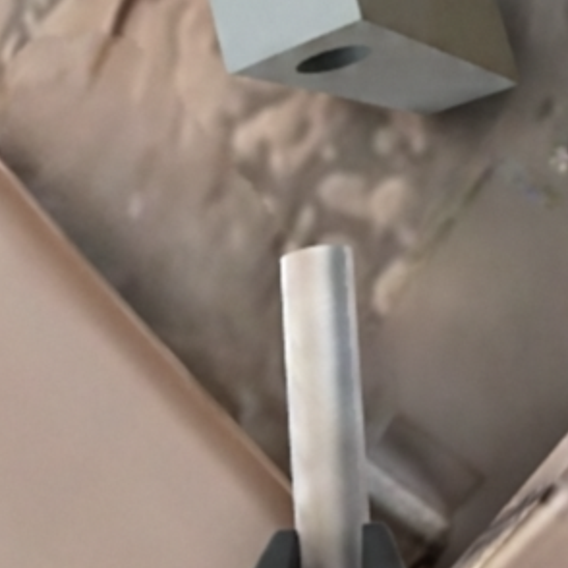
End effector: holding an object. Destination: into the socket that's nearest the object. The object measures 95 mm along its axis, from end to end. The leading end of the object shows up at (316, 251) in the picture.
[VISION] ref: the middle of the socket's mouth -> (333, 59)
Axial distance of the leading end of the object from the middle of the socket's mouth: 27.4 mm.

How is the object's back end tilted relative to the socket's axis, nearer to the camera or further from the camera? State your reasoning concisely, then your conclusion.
If it were straight, the object would be seen about 85° from end-on
It's seen about 74° from end-on
Its back end leans 85 - 74 = 11° nearer to the camera, so its leading end points further from the camera
=> Nearer
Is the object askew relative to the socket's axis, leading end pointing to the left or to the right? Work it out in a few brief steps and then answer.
Leading end at (316, 251)
30 mm back along its center line: (330, 453)
If it were straight, that would be at (367, 445)
The difference has a component of 35.7 px to the left
At about 6.83 px/mm, that's 35.7 / 6.83 = 5.2 mm
Its back end leans asin(5.2 / 30) = 10° that way, so its leading end points to the right
=> Right
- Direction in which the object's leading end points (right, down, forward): [-0.07, -0.98, 0.20]
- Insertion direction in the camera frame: [-0.25, -0.97, 0.00]
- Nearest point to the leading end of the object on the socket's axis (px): (379, 233)
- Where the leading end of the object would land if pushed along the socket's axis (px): (272, 78)
